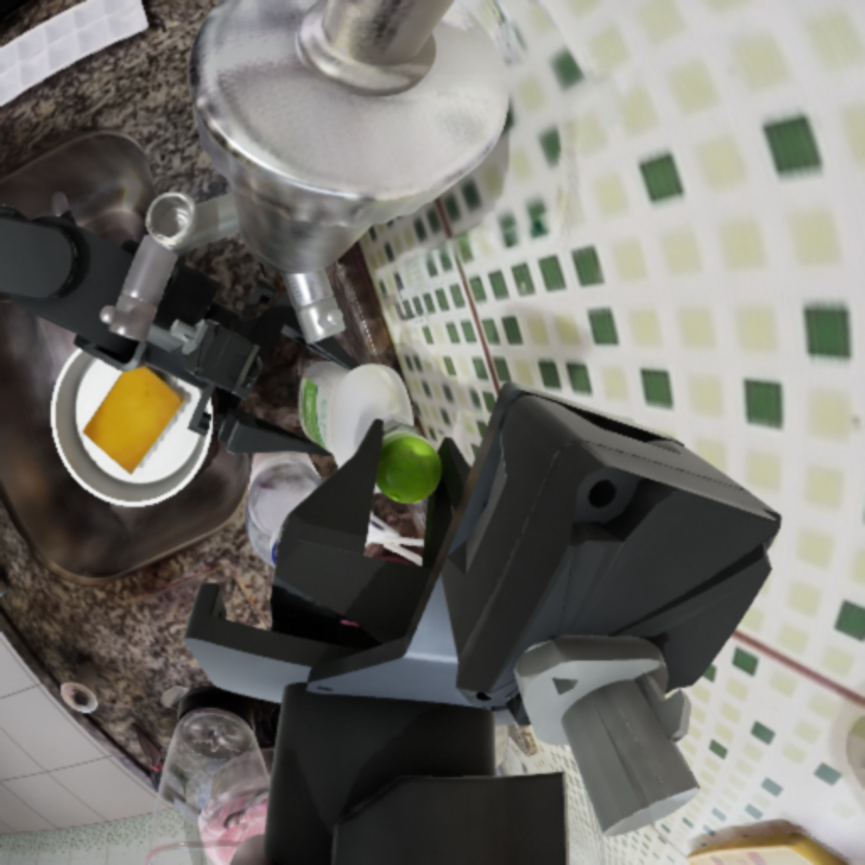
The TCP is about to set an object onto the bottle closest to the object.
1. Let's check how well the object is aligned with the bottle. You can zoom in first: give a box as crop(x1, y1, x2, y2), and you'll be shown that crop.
crop(310, 380, 480, 550)
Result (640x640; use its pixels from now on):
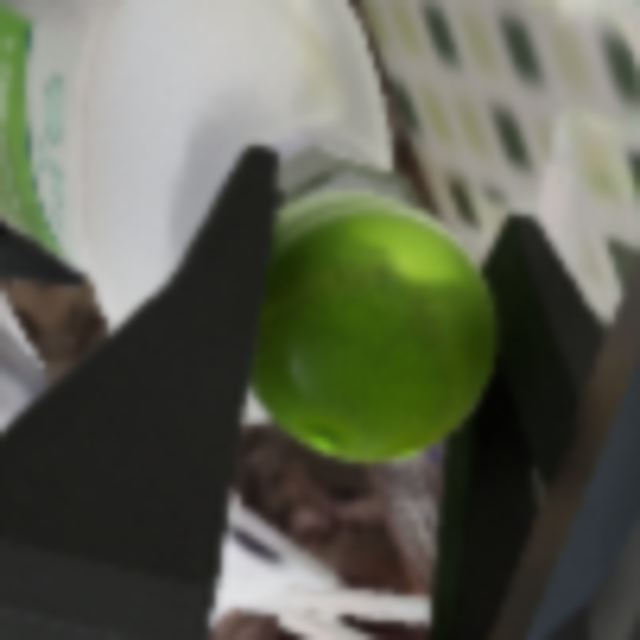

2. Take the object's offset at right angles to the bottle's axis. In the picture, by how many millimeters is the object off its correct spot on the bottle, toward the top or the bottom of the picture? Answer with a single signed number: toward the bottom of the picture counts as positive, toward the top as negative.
+4.2 mm

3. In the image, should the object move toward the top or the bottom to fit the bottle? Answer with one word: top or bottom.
top

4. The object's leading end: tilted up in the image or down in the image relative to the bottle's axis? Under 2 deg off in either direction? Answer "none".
Down

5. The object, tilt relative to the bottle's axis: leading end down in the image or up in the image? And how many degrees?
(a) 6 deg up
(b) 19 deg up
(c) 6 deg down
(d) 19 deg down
c

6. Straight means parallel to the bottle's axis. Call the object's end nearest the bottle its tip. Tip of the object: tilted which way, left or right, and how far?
12° to the right
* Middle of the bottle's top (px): (352, 247)
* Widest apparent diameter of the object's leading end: 236 px
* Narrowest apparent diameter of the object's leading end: 230 px
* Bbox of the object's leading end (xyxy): [227, 189, 459, 422]
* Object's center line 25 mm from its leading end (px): (374, 341)
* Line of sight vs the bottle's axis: 22 deg
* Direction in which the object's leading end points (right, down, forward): [-0.19, -0.07, 0.98]
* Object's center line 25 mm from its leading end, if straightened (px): (426, 365)
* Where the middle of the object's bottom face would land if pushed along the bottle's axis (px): (312, 285)
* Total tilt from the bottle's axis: 14 deg
